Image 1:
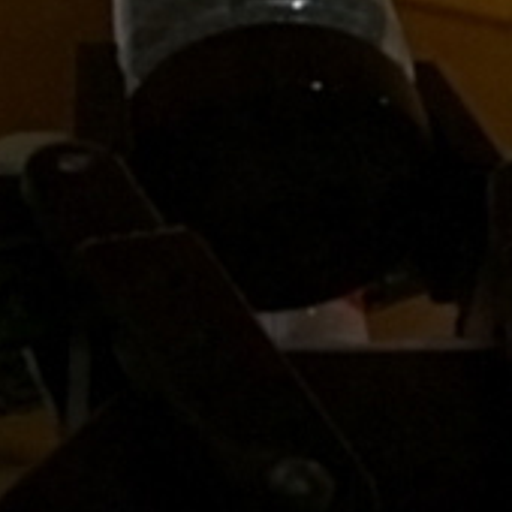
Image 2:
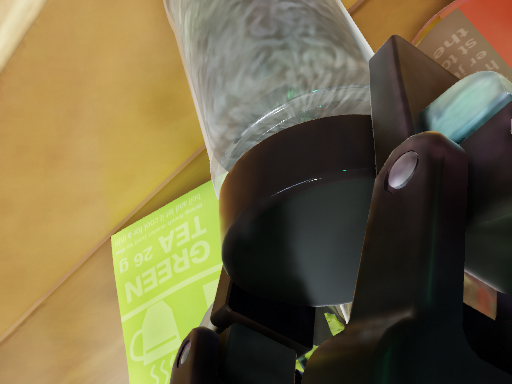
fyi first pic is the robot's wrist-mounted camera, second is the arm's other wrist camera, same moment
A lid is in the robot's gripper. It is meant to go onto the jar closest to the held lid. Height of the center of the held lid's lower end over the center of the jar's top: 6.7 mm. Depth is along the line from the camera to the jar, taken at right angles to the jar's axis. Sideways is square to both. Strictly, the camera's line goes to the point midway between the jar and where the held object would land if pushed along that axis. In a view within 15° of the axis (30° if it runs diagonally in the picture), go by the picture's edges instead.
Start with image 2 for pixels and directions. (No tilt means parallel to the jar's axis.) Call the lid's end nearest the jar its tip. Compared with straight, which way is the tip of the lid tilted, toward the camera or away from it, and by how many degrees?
Away from the camera, 8°
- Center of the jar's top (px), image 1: (266, 110)
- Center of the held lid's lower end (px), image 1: (269, 147)
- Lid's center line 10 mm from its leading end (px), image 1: (277, 197)
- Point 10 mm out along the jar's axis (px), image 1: (274, 166)
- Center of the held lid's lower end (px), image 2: (330, 198)
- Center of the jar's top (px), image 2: (320, 172)
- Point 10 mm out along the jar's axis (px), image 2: (337, 210)
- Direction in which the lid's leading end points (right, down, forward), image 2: [-0.08, -0.77, 0.63]
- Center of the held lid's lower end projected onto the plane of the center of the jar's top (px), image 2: (319, 173)
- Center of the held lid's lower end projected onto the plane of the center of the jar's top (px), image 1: (264, 109)
